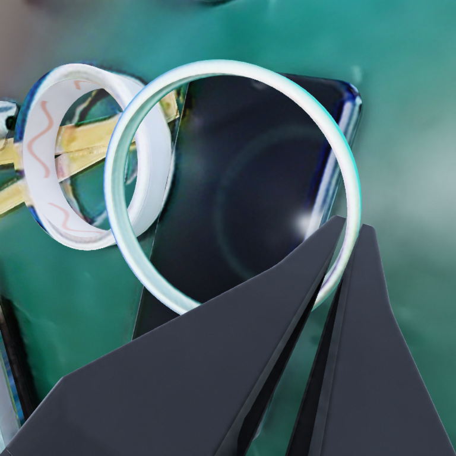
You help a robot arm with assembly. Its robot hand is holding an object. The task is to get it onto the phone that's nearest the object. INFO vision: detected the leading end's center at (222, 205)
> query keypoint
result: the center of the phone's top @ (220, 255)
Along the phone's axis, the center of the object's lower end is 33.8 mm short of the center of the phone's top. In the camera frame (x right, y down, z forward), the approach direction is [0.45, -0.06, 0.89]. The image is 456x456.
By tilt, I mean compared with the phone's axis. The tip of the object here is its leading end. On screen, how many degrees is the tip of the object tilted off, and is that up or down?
14°, up
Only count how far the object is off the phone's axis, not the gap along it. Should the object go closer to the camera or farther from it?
Farther
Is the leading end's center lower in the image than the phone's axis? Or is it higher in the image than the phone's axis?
higher
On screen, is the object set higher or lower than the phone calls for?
higher
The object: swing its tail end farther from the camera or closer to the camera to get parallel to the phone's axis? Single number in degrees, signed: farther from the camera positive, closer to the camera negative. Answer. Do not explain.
1
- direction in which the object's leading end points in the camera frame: [0.38, -0.29, 0.88]
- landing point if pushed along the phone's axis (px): (261, 205)
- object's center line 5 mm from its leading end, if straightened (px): (214, 205)
